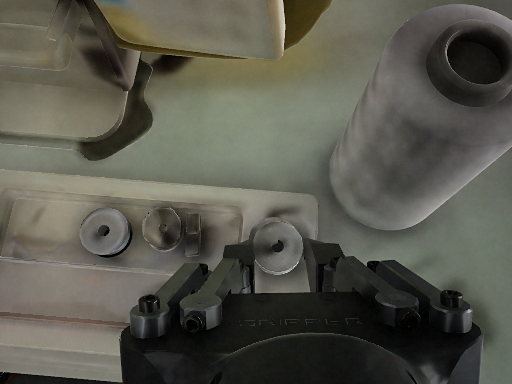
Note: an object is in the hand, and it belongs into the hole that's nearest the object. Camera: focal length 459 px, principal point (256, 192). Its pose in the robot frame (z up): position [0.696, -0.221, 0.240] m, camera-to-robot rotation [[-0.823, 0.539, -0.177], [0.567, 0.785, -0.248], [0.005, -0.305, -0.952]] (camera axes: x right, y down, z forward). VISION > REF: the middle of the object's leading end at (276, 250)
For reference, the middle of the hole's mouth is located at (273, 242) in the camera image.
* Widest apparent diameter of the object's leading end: 49 px
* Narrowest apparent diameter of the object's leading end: 48 px
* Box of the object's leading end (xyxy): [252, 226, 301, 274]
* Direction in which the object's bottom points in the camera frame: [0.00, 0.30, 0.95]
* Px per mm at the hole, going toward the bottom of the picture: 1.9
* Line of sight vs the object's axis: 10 degrees
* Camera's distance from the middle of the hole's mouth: 24.4 cm
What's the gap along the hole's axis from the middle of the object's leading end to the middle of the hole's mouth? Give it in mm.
Unclear from nearly end-on: roughly 0 to 15 mm. A side view would settle it.
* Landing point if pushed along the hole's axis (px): (276, 250)
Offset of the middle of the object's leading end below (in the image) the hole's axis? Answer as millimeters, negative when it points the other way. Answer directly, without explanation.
+4.5
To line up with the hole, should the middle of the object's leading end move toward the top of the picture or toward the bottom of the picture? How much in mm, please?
Up, 4.5 mm
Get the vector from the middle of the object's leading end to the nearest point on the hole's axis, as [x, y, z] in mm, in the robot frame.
[-1.4, -4.6, 0.0]
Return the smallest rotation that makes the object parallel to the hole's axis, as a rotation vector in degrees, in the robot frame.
[0, -1, 0]
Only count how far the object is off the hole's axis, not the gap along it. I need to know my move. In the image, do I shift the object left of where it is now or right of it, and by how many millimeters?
Left of it, 1.5 mm
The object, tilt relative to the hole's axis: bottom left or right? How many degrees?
Right, 1 degree
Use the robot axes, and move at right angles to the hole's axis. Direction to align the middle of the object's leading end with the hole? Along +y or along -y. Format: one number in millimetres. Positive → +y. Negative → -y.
-4.6
